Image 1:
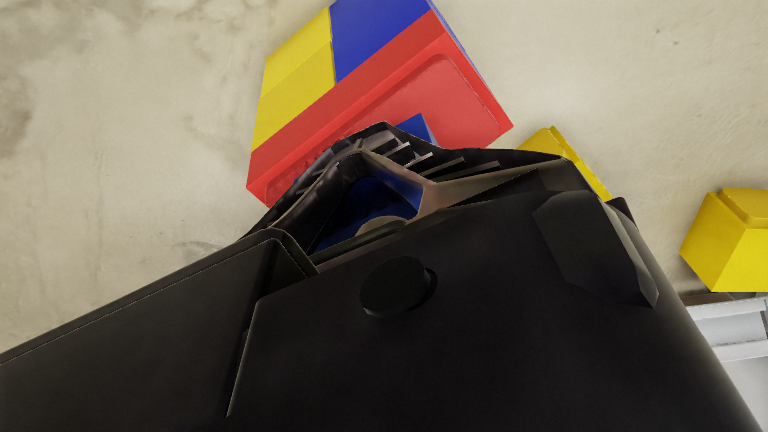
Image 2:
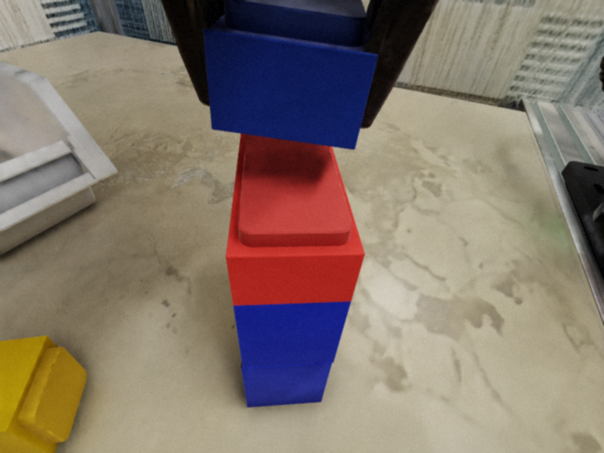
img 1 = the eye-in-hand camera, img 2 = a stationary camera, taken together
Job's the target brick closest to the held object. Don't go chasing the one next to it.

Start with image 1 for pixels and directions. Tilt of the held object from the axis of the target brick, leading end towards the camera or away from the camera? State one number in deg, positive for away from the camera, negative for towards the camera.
3
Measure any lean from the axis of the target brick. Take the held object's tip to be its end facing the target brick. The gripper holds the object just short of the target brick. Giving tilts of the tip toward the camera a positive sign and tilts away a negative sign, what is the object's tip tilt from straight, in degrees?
-3°
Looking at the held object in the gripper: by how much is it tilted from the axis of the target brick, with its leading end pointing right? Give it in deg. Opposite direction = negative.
1
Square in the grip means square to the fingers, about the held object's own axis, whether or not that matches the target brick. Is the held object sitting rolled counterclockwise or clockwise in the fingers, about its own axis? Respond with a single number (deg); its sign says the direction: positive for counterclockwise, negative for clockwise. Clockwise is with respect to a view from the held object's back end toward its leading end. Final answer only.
0
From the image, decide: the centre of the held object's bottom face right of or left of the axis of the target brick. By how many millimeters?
right, 0.3 mm
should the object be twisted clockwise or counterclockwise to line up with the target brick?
counterclockwise
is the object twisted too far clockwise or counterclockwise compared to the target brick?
clockwise
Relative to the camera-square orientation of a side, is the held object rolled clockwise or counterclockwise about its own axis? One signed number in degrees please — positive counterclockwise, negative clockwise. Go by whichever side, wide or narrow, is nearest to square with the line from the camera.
19
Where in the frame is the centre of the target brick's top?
(381, 166)
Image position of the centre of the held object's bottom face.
(389, 200)
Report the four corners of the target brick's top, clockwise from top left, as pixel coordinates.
(258, 198), (447, 53), (506, 134), (327, 258)
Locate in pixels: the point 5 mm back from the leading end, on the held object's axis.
(391, 212)
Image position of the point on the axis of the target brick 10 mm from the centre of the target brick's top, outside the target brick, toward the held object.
(385, 188)
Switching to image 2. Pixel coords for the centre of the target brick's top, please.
(289, 162)
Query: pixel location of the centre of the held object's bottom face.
(291, 110)
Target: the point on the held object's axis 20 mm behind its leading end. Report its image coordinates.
(299, 19)
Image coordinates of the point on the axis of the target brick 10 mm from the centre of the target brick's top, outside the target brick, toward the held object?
(291, 130)
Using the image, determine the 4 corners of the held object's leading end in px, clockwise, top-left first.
(243, 80), (351, 96), (354, 150), (211, 129)
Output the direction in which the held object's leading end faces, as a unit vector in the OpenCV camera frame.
[-0.11, 0.73, 0.68]
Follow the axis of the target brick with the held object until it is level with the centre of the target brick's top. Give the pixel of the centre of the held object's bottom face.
(289, 162)
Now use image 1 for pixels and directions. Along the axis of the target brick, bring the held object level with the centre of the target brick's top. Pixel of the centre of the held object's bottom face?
(382, 166)
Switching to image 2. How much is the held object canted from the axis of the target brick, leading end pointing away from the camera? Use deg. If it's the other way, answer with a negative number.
0
